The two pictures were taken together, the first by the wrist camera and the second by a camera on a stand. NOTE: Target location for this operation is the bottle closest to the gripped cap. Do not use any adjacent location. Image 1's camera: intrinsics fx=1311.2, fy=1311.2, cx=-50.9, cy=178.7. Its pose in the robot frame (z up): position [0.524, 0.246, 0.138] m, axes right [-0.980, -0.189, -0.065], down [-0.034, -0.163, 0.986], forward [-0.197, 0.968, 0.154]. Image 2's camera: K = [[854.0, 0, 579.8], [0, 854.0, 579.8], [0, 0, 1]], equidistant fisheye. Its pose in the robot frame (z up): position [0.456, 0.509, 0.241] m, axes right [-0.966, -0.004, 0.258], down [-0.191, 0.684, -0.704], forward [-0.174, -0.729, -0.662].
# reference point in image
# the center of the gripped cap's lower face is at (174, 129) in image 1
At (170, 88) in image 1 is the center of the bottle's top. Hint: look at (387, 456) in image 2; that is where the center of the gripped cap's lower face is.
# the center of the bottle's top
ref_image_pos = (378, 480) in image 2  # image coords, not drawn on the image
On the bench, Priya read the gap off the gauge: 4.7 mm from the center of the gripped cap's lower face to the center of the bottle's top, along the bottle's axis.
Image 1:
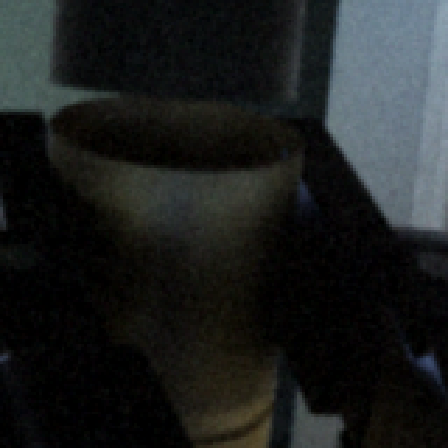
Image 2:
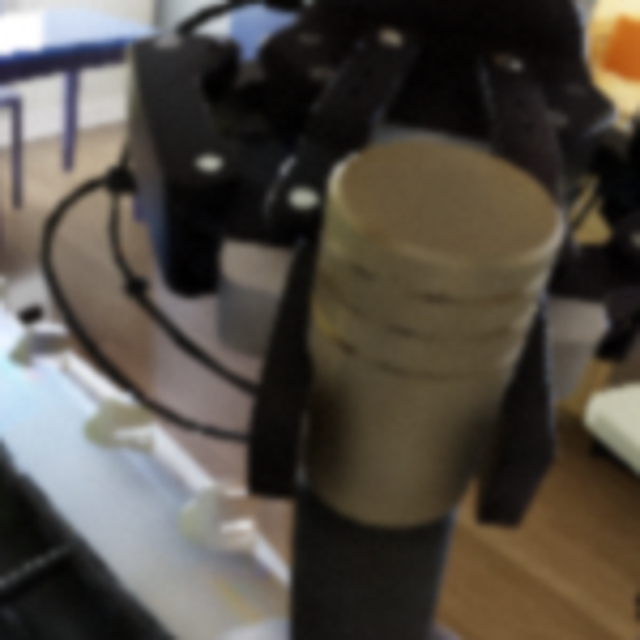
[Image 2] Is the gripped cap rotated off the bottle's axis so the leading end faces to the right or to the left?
left
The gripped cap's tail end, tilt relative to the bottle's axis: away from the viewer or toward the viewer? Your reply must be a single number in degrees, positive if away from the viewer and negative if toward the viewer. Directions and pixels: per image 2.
-10
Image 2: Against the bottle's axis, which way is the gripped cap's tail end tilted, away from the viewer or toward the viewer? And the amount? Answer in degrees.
10° toward
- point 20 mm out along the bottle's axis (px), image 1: (155, 253)
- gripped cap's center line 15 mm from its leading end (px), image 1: (163, 246)
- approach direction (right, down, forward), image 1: [0.07, -0.99, -0.15]
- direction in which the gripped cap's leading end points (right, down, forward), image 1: [0.04, -0.94, -0.33]
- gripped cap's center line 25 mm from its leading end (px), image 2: (412, 343)
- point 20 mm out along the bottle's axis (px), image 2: (393, 380)
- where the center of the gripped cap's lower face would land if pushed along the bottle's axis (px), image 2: (383, 478)
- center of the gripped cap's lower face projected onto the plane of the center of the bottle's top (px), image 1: (178, 89)
